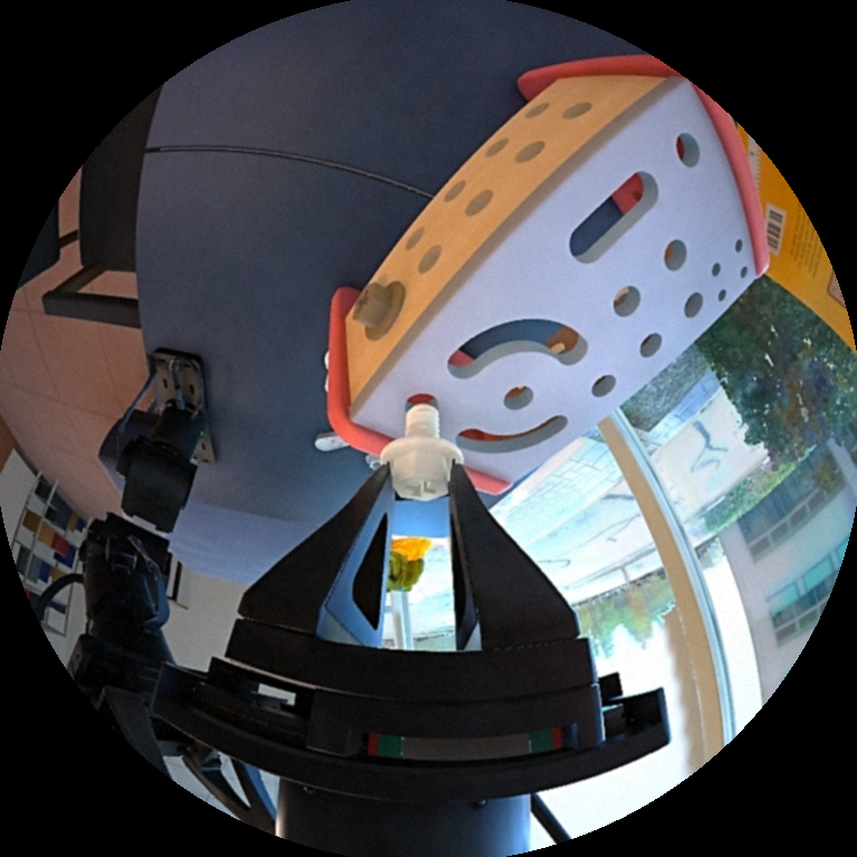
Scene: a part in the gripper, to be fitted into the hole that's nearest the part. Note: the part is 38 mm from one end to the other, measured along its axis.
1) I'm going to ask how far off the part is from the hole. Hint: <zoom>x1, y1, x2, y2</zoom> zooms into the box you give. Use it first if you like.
<zoom>320, 350, 490, 520</zoom>
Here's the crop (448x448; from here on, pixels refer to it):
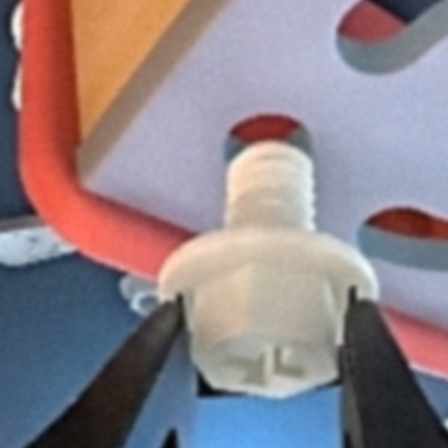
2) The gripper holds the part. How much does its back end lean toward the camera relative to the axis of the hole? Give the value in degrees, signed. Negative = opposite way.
-3
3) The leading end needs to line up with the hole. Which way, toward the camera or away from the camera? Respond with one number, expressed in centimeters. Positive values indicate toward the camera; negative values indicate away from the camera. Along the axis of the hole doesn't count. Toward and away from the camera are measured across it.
0.0
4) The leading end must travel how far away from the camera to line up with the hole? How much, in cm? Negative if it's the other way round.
0.0
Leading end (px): (273,162)
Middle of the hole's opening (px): (267,147)
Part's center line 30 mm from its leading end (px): (269,316)
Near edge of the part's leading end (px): (269,136)
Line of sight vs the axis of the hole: 44°
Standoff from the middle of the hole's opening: 0.4 cm
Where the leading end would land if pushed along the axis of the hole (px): (270,145)
